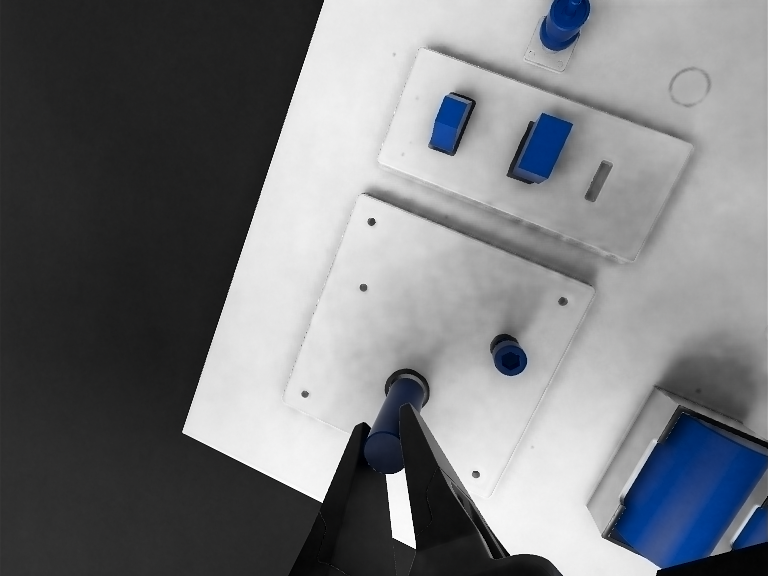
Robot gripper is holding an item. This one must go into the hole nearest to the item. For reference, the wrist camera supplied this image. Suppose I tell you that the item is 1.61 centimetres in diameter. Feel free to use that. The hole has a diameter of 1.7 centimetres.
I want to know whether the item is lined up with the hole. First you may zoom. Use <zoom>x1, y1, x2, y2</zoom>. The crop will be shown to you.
<zoom>340, 350, 480, 490</zoom>
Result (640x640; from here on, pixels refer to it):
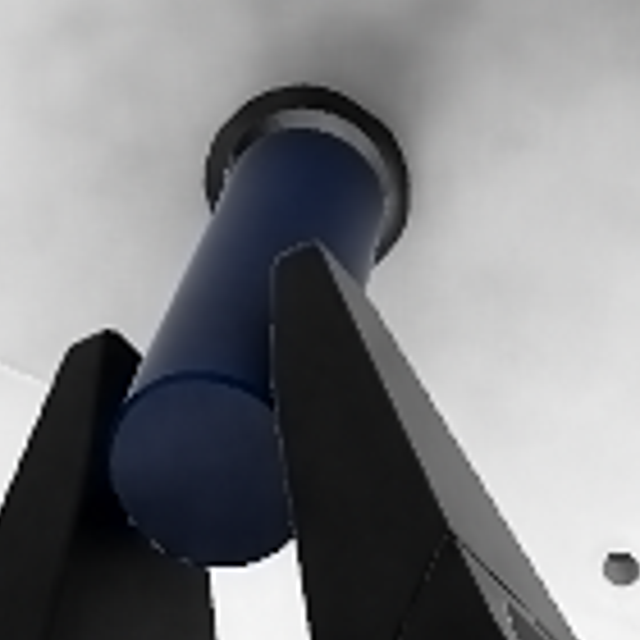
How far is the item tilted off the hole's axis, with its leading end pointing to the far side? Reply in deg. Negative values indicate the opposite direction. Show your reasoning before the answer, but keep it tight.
If it were straight, the item would be seen about 23° from end-on
It's seen about 26° from end-on
Its back end leans 26 - 23 = 3° to the far side, so its leading end points to the near side
=> -3
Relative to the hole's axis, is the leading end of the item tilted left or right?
right
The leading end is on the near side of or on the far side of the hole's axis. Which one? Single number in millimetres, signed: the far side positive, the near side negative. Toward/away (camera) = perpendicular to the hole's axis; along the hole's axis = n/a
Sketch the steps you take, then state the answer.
Leading end at (306, 200), hole at (306, 188)
Gap along the axis ≈ 2.5 mm
Pushed straight in, it lands at (309, 191)
Its miss has a component of 2.1 px to the far side
Scale that way ≈ 9.16 px/mm
Offset = 2.1 / 9.16 = 0.2 mm
=> +0.2
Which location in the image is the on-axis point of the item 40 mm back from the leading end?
(231, 408)
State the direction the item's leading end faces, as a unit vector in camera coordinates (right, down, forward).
[0.21, -0.16, 0.97]
